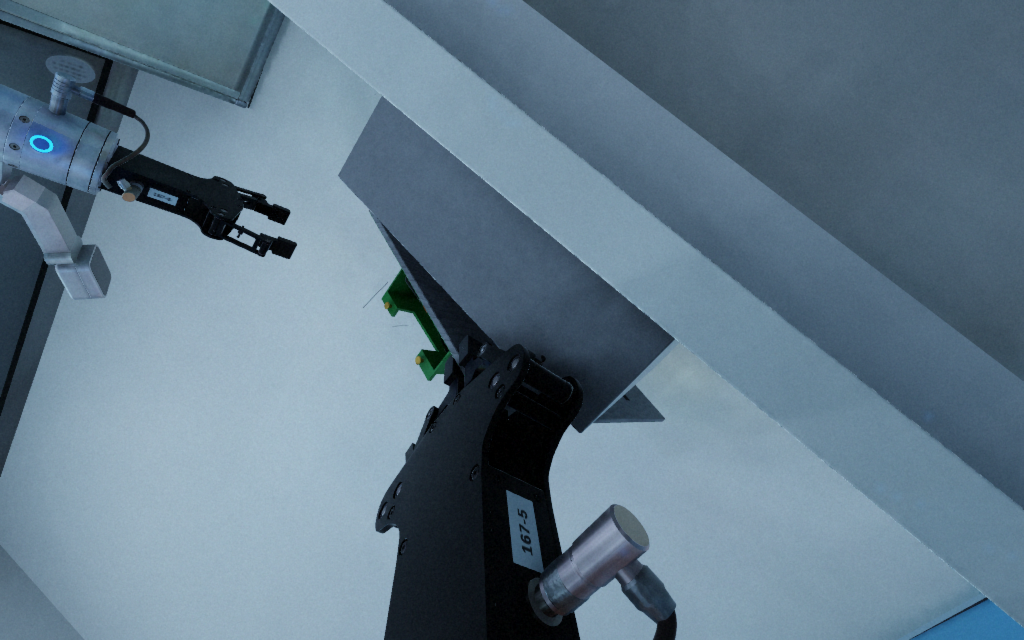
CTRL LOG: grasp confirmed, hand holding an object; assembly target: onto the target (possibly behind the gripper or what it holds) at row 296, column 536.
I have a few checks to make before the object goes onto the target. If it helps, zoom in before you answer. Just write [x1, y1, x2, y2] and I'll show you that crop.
[160, 20, 780, 640]
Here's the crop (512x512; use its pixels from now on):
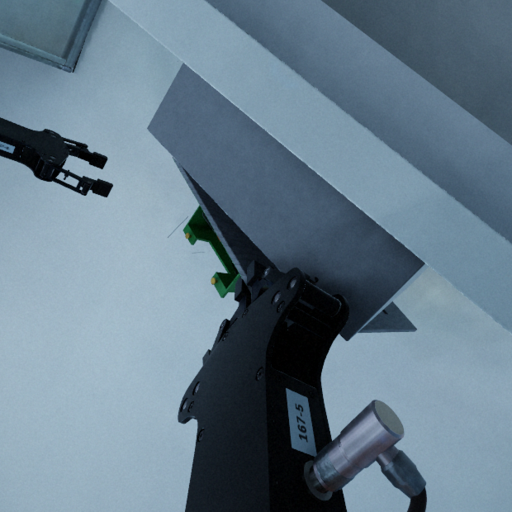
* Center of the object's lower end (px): (310, 251)
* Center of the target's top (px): (311, 228)
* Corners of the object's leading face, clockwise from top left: (174, 153), (322, 221), (417, 329), (279, 330)
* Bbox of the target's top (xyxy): [144, 128, 408, 343]
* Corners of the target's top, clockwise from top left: (144, 128), (297, 185), (408, 287), (346, 343)
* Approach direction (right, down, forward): [0.60, -0.74, -0.31]
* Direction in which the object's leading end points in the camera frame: [0.61, -0.72, -0.31]
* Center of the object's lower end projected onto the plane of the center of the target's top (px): (321, 238)

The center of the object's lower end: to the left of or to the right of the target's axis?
Right

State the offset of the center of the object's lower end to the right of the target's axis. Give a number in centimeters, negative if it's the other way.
1.34

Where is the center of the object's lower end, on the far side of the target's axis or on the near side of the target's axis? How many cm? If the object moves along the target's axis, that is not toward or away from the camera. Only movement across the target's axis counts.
Hard to tell from this view: somewhere between 1.20 cm to the near side and 0.60 cm to the far side. I'd look again from closer, or from another side.

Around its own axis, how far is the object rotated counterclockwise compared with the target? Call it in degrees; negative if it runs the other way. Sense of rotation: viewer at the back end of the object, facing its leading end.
17

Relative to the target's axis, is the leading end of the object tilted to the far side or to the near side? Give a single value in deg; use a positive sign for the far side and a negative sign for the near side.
0

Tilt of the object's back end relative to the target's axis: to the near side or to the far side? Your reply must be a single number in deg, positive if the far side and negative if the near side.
0
